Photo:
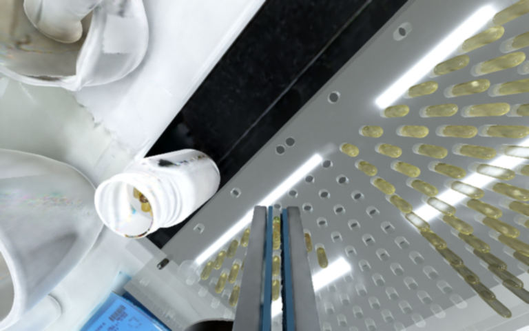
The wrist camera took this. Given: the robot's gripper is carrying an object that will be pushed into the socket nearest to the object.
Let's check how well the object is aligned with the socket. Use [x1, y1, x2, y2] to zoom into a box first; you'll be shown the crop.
[230, 190, 330, 290]
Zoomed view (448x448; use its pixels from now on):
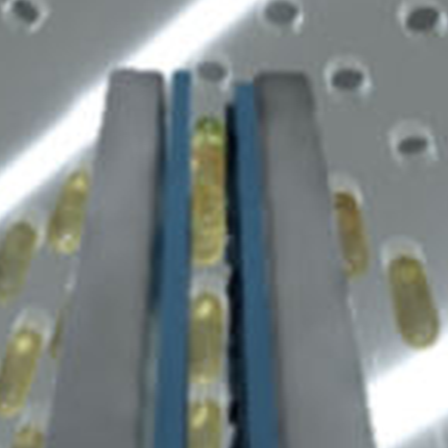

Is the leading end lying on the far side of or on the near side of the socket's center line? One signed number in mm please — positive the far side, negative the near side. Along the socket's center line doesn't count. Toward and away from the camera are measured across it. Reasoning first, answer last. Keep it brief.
Leading end at (208, 127), socket at (210, 79)
Gap along the axis ≈ 22.5 mm
Pushed straight in, it lands at (219, 54)
Its miss has a component of 25.7 px to the near side
Scale that way ≈ 5.74 px/mm
Offset = 25.7 / 5.74 = 4.5 mm
So: -4.5

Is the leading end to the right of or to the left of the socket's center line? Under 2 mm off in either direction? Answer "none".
none
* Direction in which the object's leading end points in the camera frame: [0.06, -0.24, 0.97]
